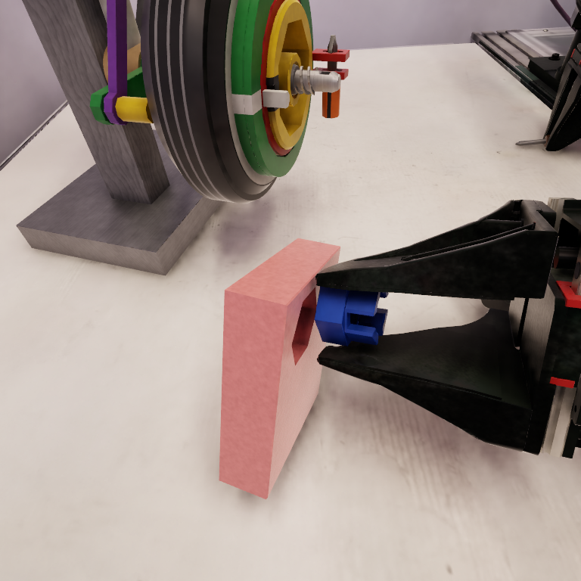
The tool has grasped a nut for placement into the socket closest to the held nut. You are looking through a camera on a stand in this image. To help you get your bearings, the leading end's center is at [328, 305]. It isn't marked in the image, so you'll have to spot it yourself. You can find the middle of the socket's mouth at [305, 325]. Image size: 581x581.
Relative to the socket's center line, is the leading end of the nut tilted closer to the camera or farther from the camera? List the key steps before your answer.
If it were straight, the nut would be seen about 80° from end-on
It's seen about 71° from end-on
Its rear end leans 80 - 71 = 9° closer to the camera, so its leading end points farther from the camera
Answer: Farther
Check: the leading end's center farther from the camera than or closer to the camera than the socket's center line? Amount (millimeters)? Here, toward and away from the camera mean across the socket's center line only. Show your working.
Leading end at [328, 305], socket at [305, 325]
Gap along the axis ≈ 6.3 mm
Pushed straight in, it lands at [315, 301]
Its miss has a component of 3.6 px farther from the camera
Scale that way ≈ 0.49 px/mm
Offset = 3.6 / 0.49 = 7.3 mm
Answer: Farther, 7.3 mm
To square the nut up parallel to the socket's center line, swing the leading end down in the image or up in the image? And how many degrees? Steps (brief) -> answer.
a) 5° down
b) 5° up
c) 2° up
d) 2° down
Leading end at [328, 305]
20 mm back along its center line: [372, 311]
If it were straight, that would be at [372, 315]
The difference has a component of 3.9 px up in the image
At about 2.31 px/mm, that's 3.9 / 2.31 = 1.7 mm
Its rear end leans asin(1.7 / 20) = 5° that way, so its leading end points down in the image
Answer: b
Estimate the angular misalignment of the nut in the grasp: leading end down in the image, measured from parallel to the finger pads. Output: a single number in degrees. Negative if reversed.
0
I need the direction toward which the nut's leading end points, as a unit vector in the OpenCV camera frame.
[-0.90, -0.12, 0.43]
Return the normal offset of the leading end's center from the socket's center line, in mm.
13.6 mm
